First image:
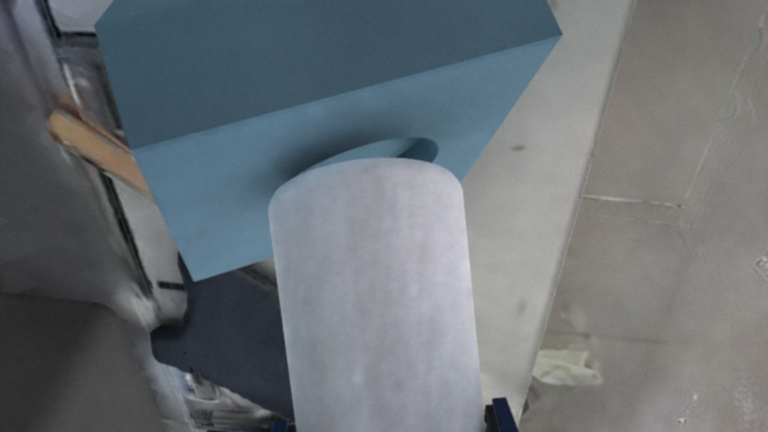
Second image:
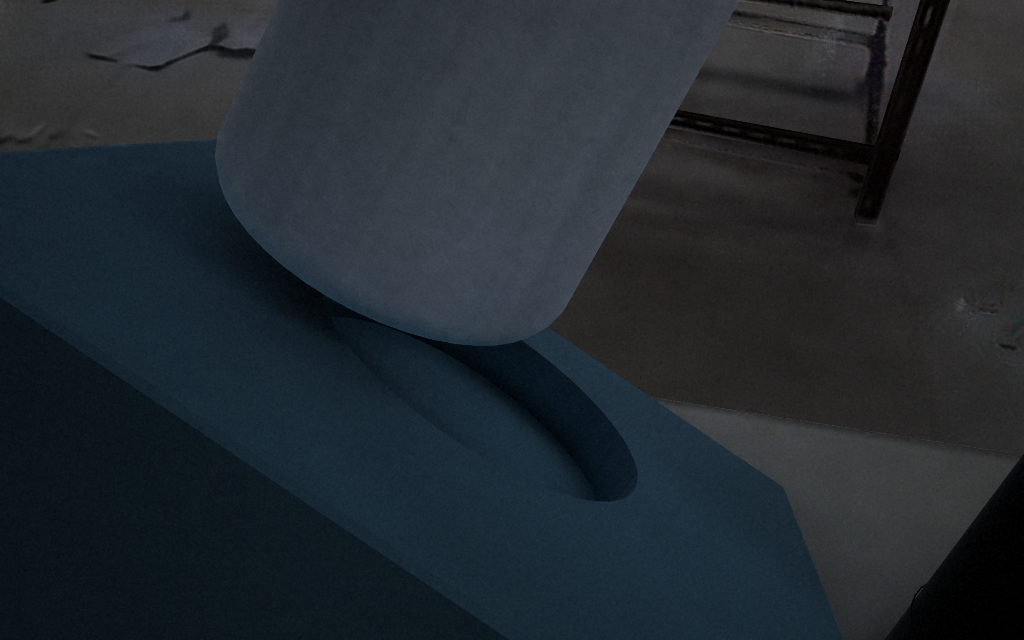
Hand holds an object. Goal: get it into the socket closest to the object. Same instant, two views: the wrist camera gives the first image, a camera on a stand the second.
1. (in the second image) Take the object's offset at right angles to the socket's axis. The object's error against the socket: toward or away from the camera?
Toward
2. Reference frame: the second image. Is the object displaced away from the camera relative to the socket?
No
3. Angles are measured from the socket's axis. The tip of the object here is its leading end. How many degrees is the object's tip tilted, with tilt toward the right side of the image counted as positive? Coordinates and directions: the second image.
2.9°
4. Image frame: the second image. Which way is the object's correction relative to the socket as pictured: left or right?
Right
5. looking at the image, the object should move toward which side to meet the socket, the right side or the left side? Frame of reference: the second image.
the right side
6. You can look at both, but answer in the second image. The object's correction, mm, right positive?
24.2 mm
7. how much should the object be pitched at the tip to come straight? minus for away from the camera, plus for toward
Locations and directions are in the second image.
+13.9°
